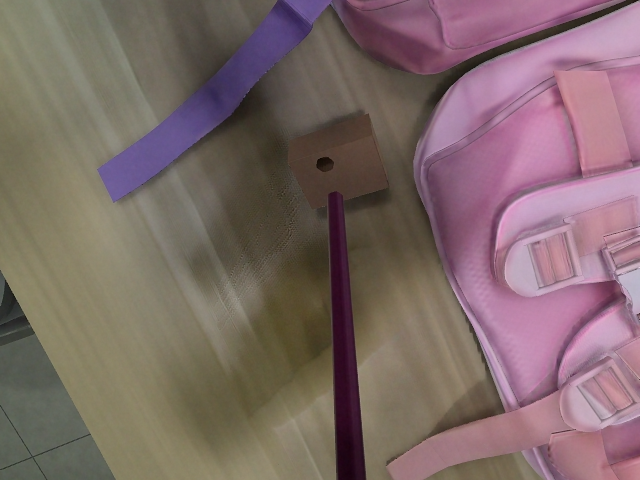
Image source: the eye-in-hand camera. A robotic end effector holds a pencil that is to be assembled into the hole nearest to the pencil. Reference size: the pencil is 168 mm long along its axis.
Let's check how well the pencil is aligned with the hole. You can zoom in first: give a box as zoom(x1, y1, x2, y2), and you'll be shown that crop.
zoom(250, 110, 390, 250)
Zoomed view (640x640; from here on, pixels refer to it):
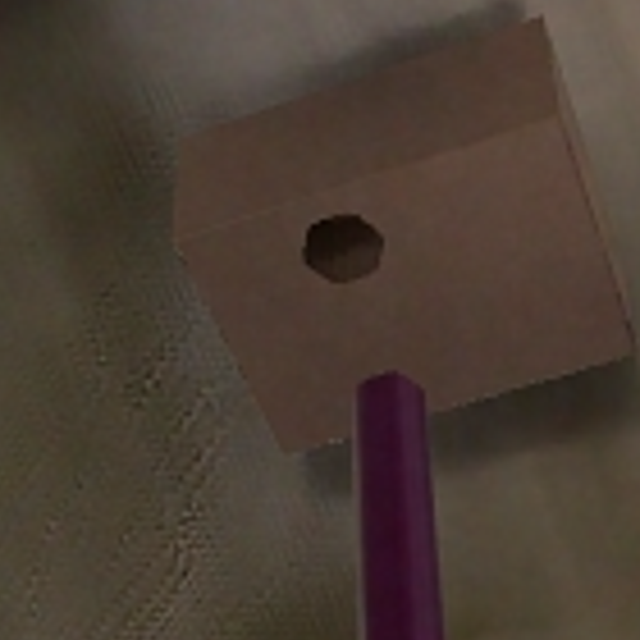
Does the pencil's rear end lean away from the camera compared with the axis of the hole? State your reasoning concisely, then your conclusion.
If it were straight, the pencil would be seen about 39° from end-on
It's seen about 35° from end-on
Its rear end leans 39 - 35 = 4° towards the camera, so its leading end points away from the camera
Answer: no
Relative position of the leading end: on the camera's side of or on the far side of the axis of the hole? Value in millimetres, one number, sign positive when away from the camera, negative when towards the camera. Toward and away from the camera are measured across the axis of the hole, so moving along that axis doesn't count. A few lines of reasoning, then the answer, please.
Leading end at (388, 400), hole at (343, 249)
Gap along the axis ≈ 34.2 mm
Pushed straight in, it lands at (379, 220)
Its miss has a component of 26.6 px towards the camera
Scale that way ≈ 6.94 px/mm
Offset = 26.6 / 6.94 = 3.8 mm
Answer: -3.8
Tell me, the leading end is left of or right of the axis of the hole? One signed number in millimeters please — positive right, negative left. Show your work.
Leading end at (388, 400), hole at (343, 249)
Gap along the axis ≈ 34.2 mm
Pushed straight in, it lands at (379, 220)
Its miss has a component of 36.9 px right
Scale that way ≈ 8.27 px/mm
Offset = 36.9 / 8.27 = 4.5 mm
Answer: 4.5
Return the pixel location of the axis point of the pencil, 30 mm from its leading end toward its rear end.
(398, 578)
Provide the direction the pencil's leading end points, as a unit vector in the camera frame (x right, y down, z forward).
[-0.01, -0.65, 0.76]
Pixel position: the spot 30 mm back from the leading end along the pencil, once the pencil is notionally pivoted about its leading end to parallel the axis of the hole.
(398, 594)
